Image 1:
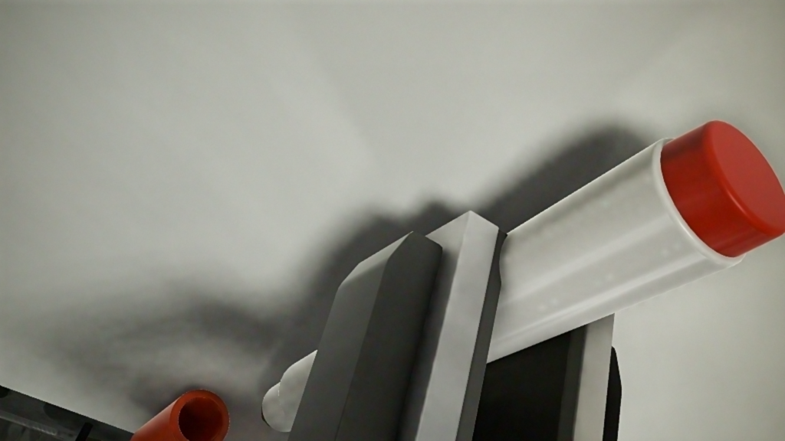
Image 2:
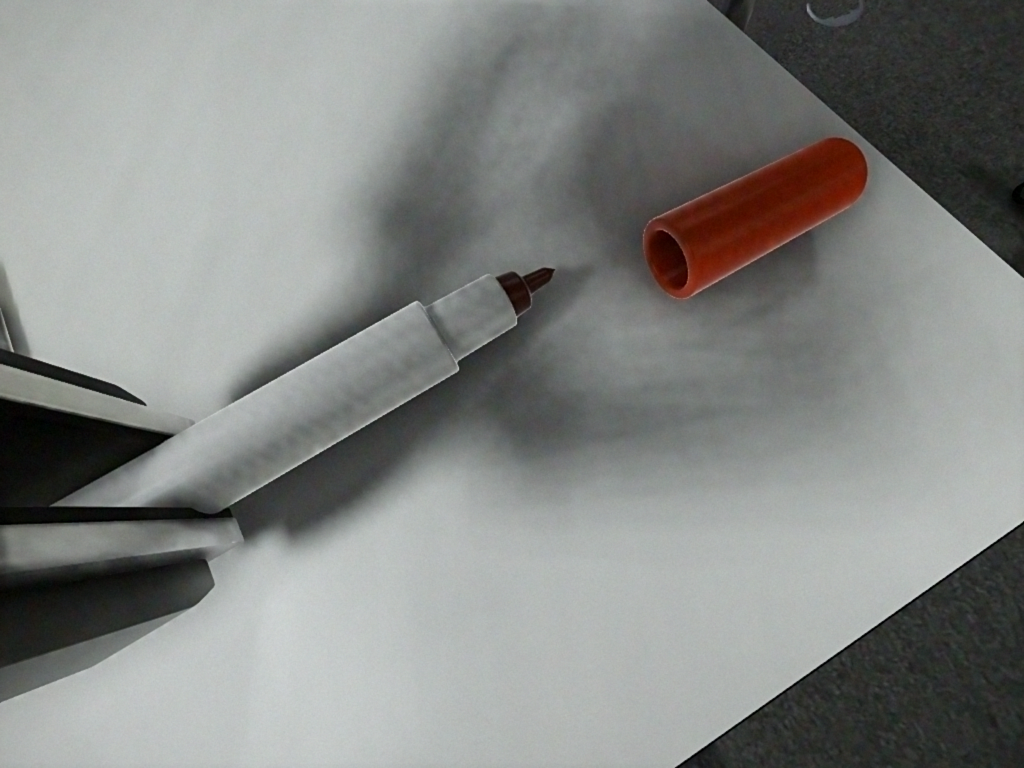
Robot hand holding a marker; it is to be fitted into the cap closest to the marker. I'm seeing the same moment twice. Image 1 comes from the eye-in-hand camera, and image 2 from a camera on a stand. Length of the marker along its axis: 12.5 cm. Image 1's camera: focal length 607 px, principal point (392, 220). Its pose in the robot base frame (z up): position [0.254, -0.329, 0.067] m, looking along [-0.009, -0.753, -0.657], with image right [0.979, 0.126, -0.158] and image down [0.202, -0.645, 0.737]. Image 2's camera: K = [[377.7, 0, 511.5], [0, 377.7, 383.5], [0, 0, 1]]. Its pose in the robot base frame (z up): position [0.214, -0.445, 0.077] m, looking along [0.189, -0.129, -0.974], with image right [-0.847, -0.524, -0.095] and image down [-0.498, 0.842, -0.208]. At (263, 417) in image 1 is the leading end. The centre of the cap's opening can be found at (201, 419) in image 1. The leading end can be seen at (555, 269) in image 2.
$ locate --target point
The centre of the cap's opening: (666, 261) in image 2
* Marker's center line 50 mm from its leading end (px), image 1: (365, 366)
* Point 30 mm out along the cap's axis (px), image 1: (255, 389)
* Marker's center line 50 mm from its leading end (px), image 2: (324, 401)
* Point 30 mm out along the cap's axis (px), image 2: (528, 332)
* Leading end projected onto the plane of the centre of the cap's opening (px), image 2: (643, 224)
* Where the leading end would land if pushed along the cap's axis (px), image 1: (229, 435)
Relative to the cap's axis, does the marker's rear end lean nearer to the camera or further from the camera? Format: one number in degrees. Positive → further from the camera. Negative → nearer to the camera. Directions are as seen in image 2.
-6.2
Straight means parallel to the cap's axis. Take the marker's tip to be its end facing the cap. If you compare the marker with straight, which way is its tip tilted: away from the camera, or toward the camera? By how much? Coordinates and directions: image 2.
Away from the camera, 6.2 degrees
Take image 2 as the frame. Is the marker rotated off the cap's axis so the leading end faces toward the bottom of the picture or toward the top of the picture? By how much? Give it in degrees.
Up, 2.8°
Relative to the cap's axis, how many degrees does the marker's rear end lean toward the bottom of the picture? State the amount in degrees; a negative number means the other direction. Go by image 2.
2.8
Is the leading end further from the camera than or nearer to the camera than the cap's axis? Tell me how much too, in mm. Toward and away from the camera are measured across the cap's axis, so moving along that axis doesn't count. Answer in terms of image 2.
Further, 3 mm
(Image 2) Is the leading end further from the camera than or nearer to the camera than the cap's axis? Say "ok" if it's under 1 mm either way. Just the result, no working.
Further
